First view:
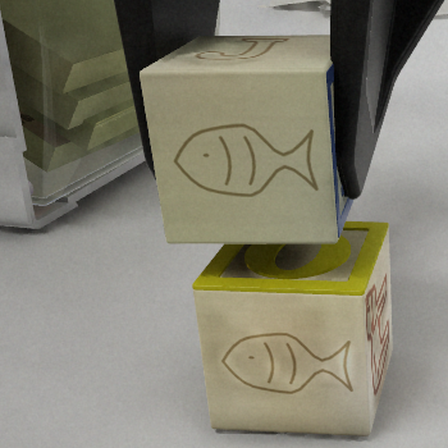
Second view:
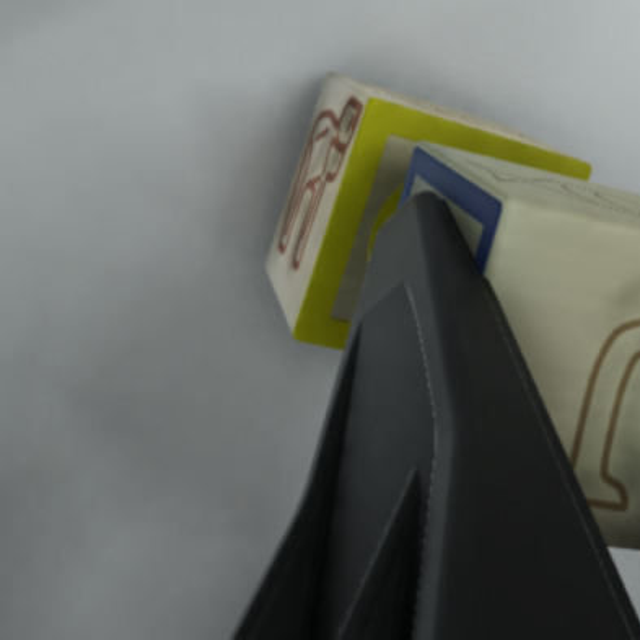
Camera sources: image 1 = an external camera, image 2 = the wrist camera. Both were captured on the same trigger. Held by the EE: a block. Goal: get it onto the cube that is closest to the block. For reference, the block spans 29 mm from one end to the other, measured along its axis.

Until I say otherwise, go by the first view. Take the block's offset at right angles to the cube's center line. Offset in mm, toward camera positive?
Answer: -3.0 mm

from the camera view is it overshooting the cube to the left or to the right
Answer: to the left

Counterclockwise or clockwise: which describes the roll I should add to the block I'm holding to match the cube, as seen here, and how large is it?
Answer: Clockwise, 2°.

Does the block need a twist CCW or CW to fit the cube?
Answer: It needs a 2° twist CW.
